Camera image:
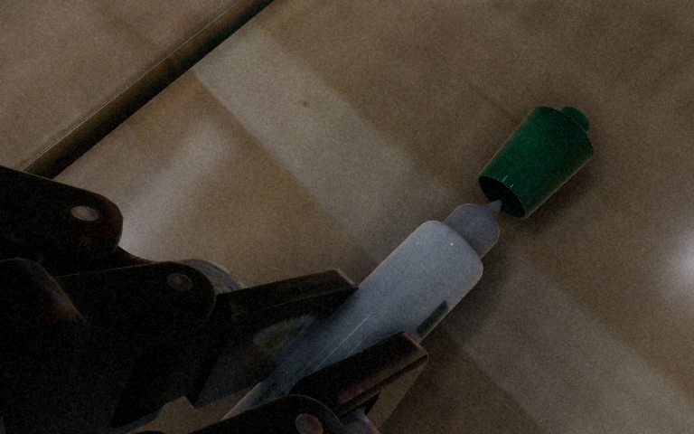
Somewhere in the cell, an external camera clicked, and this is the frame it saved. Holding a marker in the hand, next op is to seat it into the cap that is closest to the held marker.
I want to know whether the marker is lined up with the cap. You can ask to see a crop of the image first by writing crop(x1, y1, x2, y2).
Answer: crop(330, 100, 560, 330)
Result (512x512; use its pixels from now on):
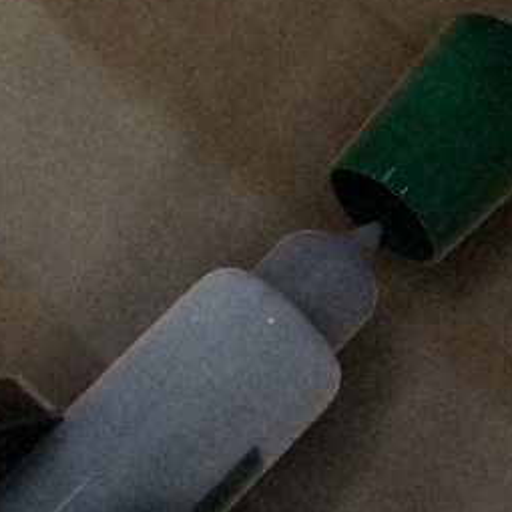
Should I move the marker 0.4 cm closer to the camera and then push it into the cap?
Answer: No. That move goes the wrong way. Tilt the marker's tail end 4 degrees farther from the camera, pivoting on its leading end. Shift the marker 0.4 cm farther from the camera. Then push it straight in.
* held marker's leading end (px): (378, 225)
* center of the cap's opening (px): (381, 215)
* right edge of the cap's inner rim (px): (431, 259)
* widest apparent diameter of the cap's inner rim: 130 px
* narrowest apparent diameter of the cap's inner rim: 46 px
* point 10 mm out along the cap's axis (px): (318, 281)
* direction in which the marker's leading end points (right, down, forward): [0.71, -0.67, 0.21]
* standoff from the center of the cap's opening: 0.3 cm
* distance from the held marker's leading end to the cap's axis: 0.4 cm
